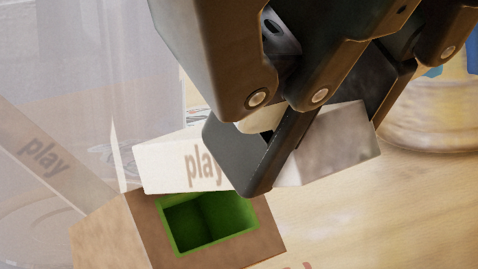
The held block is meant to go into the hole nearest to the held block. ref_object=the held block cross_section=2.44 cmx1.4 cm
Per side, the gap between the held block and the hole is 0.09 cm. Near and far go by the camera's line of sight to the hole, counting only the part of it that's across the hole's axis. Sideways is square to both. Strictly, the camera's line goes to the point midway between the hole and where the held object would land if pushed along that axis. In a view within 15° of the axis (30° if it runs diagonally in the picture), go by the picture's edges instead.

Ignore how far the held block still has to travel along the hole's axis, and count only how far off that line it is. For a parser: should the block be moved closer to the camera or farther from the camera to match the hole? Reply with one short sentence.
It should be moved farther from the camera.

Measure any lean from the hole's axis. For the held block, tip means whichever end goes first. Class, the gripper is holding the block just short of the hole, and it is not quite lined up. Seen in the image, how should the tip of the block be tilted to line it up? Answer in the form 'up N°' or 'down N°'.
down 13°

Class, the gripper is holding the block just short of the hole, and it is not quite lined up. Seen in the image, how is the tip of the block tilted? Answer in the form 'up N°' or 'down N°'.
up 13°

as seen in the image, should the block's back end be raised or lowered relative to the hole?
it should be raised.

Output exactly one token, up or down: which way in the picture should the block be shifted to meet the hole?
down

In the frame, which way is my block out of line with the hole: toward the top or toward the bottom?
top

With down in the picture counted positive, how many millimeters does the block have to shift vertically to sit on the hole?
18.3 mm
